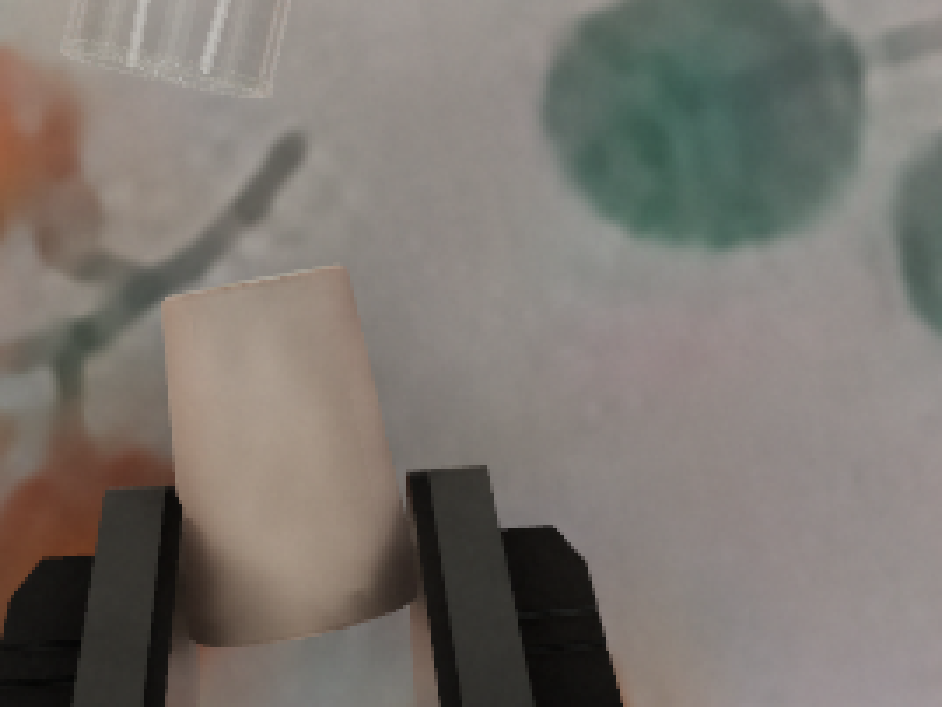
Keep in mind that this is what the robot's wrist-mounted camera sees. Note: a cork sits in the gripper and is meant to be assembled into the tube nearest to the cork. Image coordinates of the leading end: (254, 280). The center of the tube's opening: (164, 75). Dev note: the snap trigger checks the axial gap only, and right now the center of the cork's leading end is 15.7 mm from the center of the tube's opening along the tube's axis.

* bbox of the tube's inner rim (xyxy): [72, 54, 256, 96]
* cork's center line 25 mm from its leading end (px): (302, 591)
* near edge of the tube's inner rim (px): (163, 69)
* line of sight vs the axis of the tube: 86.9°
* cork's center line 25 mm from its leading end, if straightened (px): (186, 591)
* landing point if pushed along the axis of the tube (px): (294, 97)

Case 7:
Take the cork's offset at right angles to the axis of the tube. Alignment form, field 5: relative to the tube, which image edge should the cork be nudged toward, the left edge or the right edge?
Left edge

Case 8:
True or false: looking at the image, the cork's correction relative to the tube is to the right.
False

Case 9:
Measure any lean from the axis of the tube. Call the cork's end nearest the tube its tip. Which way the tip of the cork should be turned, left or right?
It should be turned to the right.

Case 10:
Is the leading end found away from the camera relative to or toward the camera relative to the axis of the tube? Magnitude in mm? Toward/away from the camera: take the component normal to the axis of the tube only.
Hard to tell from this view: probably between 24.0 mm toward and 2.0 mm toward. I'd look again from closer, or from another side.
